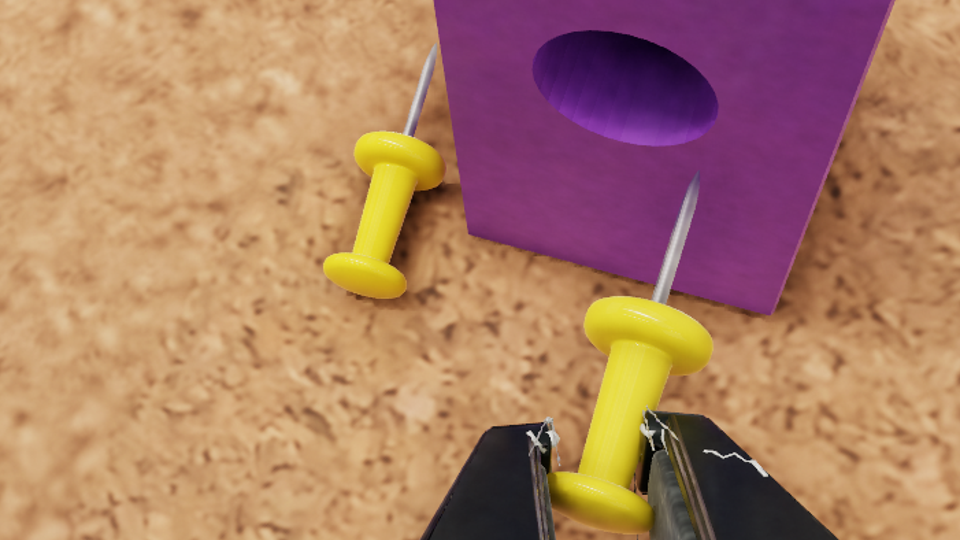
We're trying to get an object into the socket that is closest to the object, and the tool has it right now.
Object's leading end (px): (699, 169)
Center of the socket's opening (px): (623, 91)
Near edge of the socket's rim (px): (637, 36)
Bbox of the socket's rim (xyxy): [531, 30, 718, 145]
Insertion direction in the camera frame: [0.30, -0.86, 0.40]
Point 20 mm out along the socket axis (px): (532, 370)
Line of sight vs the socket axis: 58°
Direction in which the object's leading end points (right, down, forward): [0.31, -0.86, 0.39]
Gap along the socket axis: 3.0 mm
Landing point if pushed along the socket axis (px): (710, 131)
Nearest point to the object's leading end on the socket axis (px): (611, 129)
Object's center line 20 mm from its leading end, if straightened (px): (616, 458)
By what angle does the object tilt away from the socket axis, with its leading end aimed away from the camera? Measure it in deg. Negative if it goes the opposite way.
-1
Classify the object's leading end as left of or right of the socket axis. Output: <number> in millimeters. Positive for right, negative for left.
6.1
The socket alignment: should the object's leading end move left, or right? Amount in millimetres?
Left, 6.1 mm
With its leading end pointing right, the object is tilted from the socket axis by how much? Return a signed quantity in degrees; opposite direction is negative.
1
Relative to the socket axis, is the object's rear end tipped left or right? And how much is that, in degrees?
Left, 1°
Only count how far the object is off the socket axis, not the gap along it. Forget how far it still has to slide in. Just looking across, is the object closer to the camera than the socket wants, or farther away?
farther away
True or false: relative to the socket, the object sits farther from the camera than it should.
True
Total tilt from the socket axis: 1°
